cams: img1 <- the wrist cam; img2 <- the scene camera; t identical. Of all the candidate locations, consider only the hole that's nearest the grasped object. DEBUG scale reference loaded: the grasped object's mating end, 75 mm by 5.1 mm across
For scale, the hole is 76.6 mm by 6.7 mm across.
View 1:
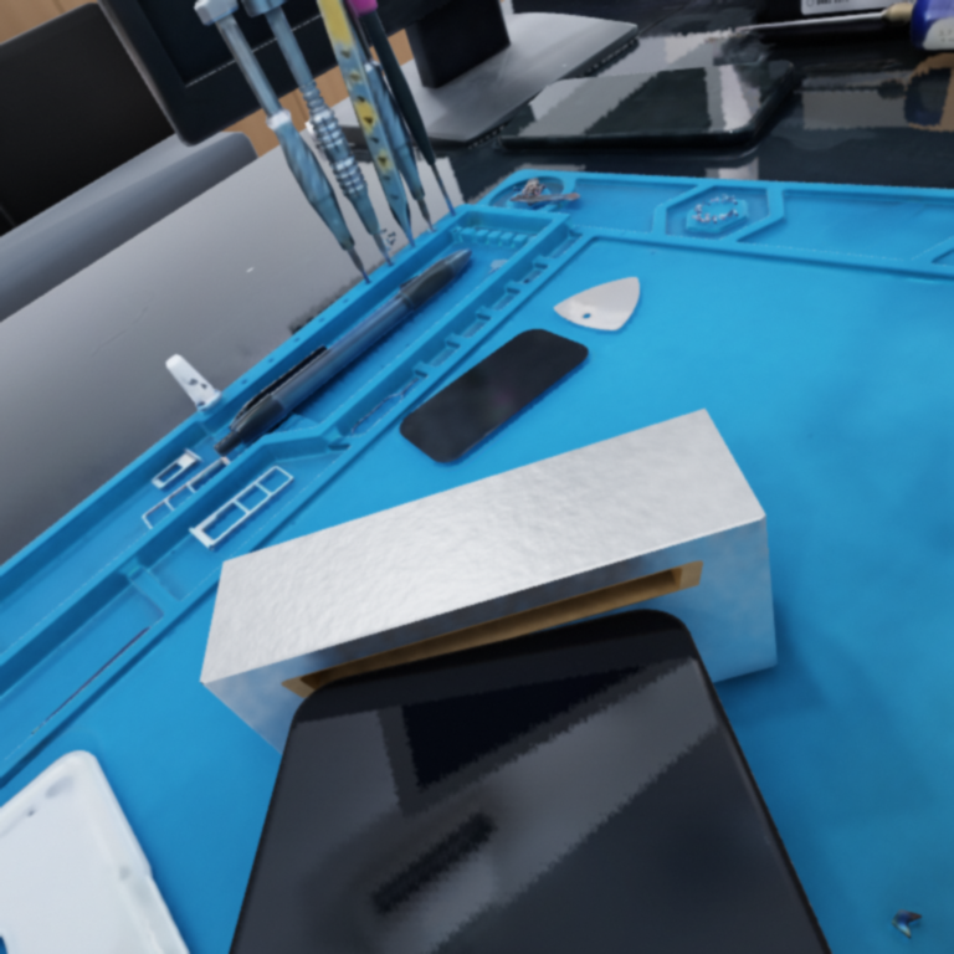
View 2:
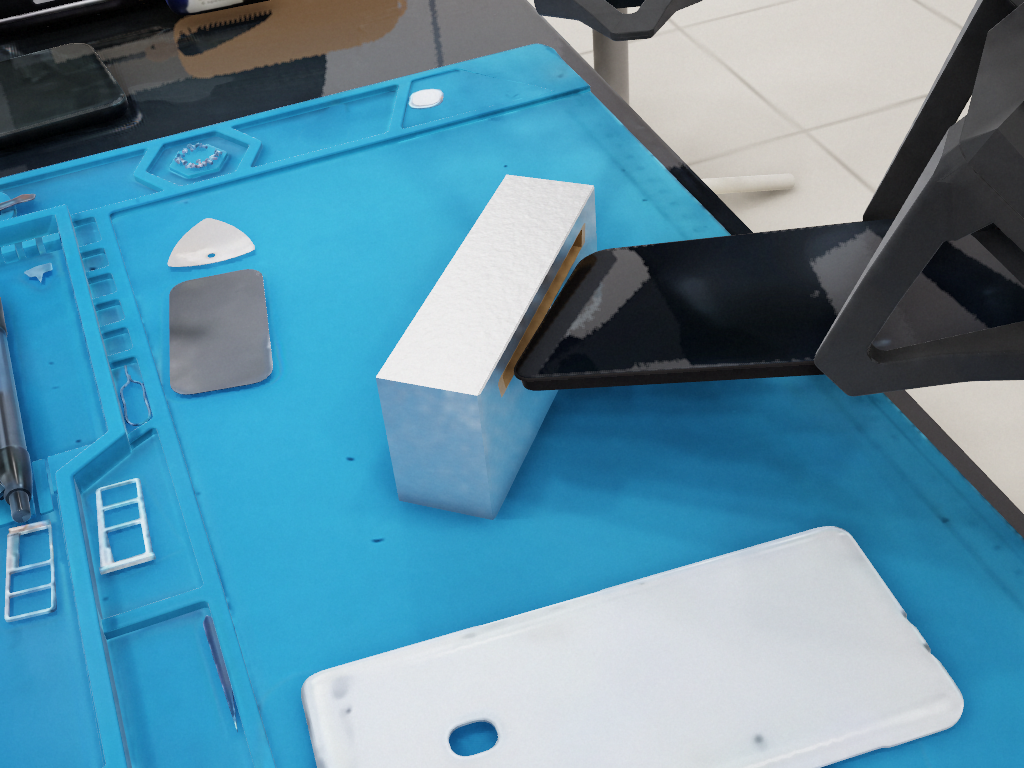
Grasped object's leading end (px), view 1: (488, 651)
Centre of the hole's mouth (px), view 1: (488, 633)
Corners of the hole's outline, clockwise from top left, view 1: (301, 676), (681, 566), (686, 587), (317, 693)
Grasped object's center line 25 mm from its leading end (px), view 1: (493, 753)
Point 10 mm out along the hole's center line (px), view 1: (494, 678)
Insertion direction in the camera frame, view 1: [-0.11, -0.66, 0.74]
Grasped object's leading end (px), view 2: (549, 317)
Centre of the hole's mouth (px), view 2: (545, 305)
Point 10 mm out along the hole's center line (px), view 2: (575, 310)
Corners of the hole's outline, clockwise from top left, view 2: (581, 228), (582, 245), (505, 390), (503, 372)
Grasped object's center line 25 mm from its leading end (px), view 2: (622, 311)
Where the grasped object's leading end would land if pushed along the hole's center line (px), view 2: (544, 316)
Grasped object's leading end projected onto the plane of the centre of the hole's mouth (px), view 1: (487, 645)
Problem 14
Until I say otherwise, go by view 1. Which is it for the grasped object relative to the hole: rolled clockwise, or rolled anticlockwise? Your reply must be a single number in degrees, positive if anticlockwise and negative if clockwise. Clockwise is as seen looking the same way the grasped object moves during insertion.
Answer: -4
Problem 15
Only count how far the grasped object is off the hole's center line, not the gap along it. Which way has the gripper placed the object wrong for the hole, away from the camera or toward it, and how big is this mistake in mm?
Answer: Away from the camera, 3.7 mm.
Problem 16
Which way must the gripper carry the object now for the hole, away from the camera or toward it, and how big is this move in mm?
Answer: Toward the camera, 3.7 mm.
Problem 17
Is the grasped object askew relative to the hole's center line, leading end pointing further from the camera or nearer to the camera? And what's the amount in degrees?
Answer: 15° further
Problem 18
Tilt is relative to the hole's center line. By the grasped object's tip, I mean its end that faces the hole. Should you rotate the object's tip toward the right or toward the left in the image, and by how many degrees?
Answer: Toward the left, 4°
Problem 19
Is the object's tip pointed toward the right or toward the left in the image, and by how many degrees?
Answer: Toward the right, 4°
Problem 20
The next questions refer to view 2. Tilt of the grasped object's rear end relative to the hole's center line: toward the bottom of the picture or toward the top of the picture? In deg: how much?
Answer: 12° up
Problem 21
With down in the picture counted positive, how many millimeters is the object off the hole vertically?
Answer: 3.4 mm
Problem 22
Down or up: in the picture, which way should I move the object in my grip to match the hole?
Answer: up
